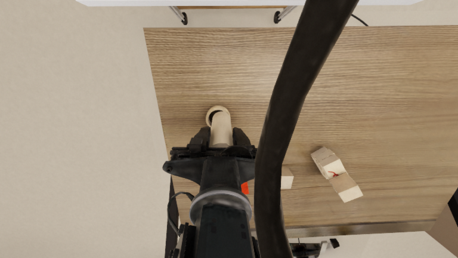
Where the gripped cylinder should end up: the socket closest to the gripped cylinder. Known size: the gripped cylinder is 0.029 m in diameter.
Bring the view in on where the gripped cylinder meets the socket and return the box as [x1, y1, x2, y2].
[170, 70, 270, 170]
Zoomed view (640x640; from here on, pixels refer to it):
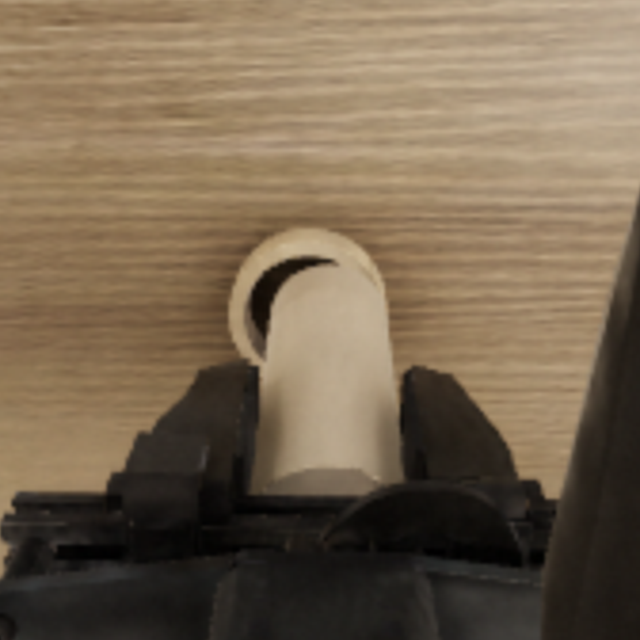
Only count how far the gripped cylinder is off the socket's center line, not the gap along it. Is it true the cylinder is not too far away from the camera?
Yes
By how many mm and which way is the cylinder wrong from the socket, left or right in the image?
5 mm right
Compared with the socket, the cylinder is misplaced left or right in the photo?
Right
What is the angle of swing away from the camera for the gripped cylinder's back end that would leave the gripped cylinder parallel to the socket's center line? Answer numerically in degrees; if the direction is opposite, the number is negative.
-7
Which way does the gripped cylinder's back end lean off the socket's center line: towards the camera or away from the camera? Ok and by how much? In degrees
away, 7°
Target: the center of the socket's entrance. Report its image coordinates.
(308, 318)
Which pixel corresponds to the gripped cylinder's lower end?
(328, 318)
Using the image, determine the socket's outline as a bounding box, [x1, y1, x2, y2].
[245, 257, 371, 377]
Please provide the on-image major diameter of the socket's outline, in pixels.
128 px
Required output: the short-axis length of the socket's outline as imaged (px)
120 px
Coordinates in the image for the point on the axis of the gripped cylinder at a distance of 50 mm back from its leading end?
(328, 418)
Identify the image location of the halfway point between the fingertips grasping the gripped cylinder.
(328, 411)
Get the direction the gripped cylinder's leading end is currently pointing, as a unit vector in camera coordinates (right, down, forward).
[-0.04, -0.47, 0.88]
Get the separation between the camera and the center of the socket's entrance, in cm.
25.4 cm
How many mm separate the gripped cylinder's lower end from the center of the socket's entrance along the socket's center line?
Can't tell exactly at this size: probably 0 to 14 mm. A closer look would help.
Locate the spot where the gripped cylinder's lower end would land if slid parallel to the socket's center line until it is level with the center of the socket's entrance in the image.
(329, 312)
